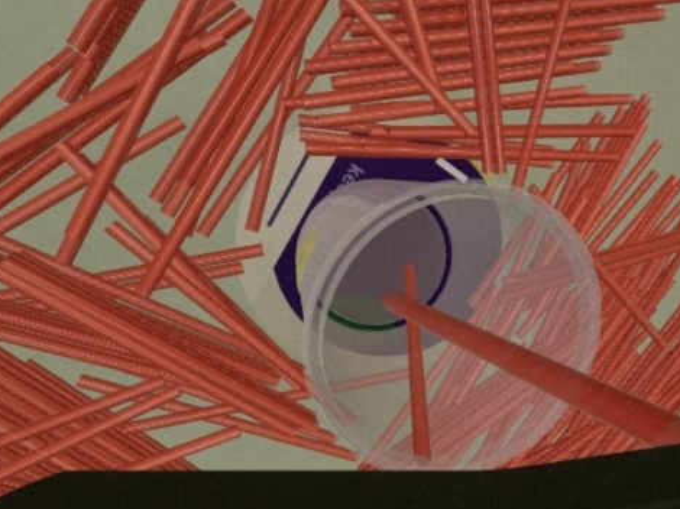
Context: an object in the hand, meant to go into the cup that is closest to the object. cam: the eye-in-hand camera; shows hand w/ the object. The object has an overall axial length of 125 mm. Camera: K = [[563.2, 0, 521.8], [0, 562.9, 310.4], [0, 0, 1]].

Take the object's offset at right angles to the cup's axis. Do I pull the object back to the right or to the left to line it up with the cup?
right

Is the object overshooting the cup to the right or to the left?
left

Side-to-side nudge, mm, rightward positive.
23 mm

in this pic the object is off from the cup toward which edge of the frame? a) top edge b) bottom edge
a

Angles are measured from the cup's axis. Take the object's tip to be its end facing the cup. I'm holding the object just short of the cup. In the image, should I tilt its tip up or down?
Up

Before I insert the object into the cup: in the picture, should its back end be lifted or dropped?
Dropped

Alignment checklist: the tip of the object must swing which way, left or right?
right

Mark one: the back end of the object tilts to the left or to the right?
right

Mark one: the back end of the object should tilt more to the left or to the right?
left
